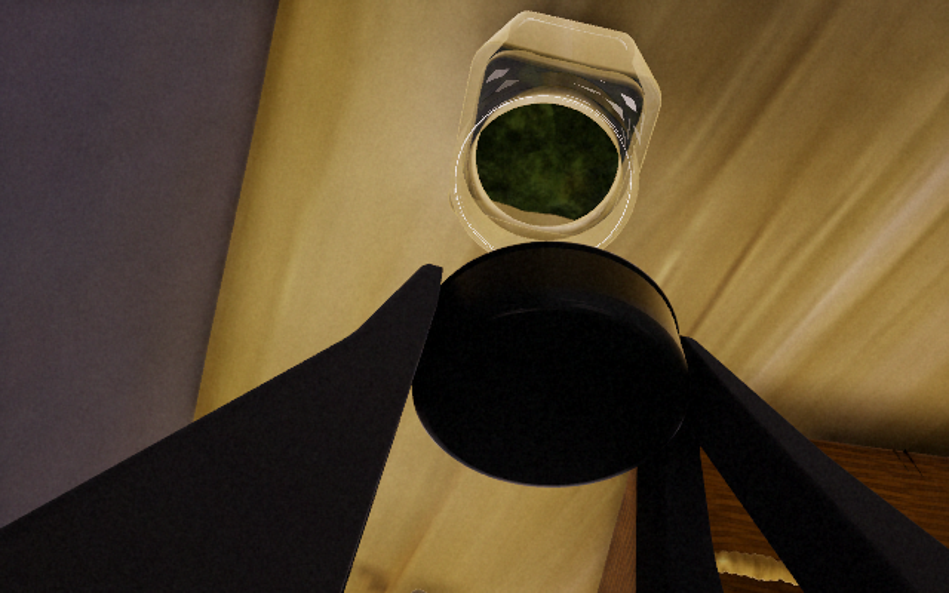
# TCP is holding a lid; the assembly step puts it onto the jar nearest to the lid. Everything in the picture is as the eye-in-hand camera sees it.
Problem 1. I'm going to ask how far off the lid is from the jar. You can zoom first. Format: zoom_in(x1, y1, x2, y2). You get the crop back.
zoom_in(230, 0, 750, 520)
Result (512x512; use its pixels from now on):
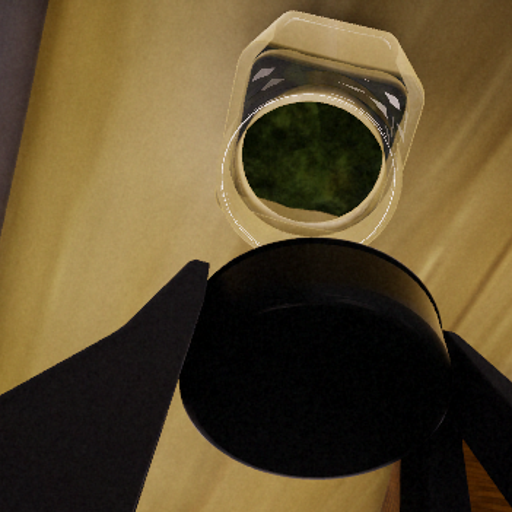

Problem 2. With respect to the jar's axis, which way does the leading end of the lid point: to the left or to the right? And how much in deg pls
4° left

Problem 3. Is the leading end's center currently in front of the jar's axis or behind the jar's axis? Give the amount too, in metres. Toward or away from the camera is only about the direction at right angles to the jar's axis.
0.0184 m behind

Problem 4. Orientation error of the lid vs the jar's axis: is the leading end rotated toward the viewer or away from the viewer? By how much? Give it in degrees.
6° toward

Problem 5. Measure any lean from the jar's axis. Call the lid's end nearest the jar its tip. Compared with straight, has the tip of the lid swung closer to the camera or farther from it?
closer
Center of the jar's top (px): [307, 183]
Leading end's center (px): [311, 343]
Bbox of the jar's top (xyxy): [215, 87, 404, 266]
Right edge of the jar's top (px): [402, 192]
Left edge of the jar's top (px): [214, 175]
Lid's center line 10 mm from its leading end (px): [312, 385]
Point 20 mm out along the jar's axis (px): [300, 223]
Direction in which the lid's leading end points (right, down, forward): [0.08, -0.60, 0.80]
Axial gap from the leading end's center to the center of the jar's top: 0.0285 m
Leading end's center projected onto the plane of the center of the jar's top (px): [317, 267]
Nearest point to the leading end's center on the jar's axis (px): [297, 245]
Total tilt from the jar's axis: 8°
